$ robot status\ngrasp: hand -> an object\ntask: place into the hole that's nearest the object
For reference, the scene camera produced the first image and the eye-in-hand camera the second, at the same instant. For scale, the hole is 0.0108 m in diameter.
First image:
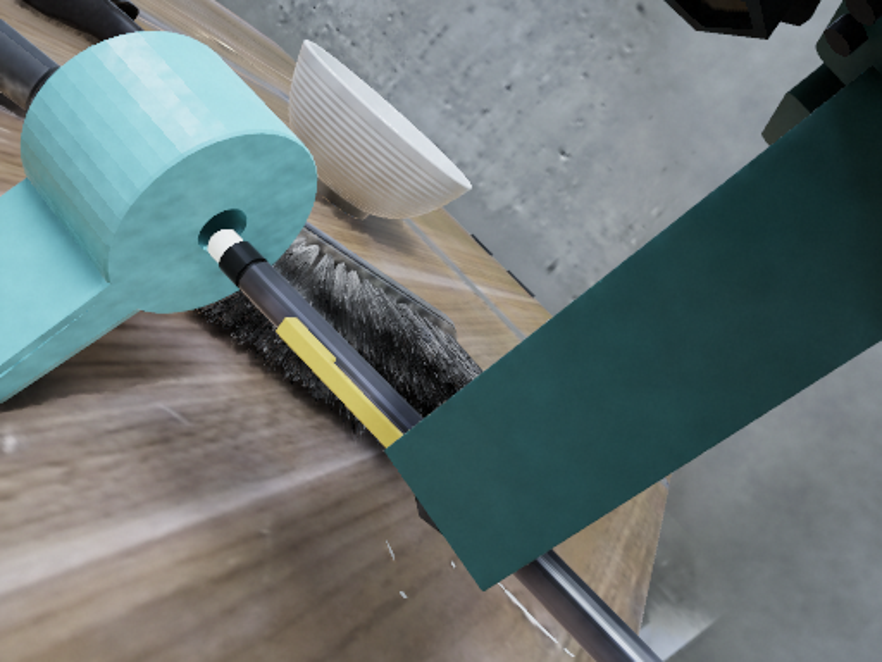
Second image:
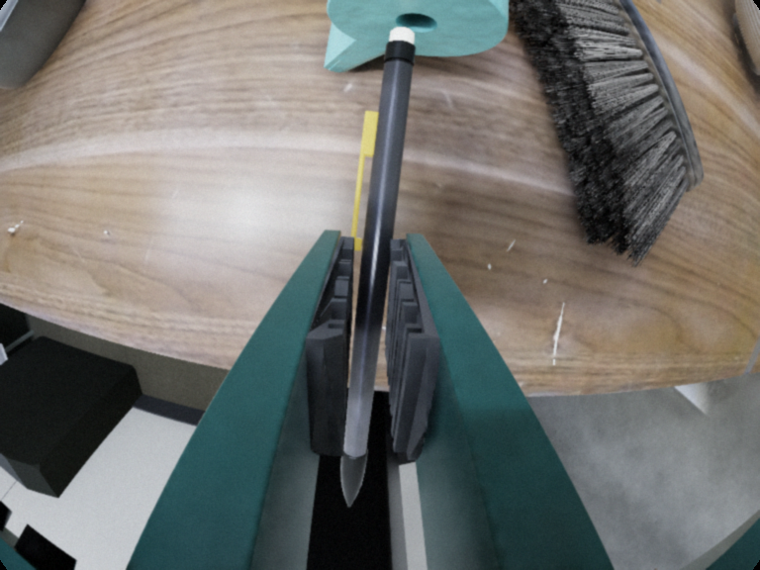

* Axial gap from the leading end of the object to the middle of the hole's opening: 3 mm
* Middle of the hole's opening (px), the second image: (416, 23)
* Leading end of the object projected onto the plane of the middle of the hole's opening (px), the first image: (210, 229)
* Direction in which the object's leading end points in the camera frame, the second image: [0.11, -0.96, -0.25]
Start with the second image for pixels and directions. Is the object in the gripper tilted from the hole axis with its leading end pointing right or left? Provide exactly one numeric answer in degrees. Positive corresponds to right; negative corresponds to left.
0
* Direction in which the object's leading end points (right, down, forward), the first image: [-0.70, -0.66, 0.27]
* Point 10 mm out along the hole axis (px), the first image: (252, 265)
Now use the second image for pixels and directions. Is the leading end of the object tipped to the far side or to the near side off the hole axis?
Far side
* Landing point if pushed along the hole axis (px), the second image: (404, 21)
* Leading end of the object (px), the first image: (219, 240)
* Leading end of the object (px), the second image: (402, 31)
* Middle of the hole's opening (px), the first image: (223, 230)
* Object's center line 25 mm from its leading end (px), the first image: (304, 327)
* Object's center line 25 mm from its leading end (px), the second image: (392, 117)
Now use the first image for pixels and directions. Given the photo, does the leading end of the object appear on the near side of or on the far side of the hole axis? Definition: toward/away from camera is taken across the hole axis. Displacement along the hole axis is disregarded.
Near side
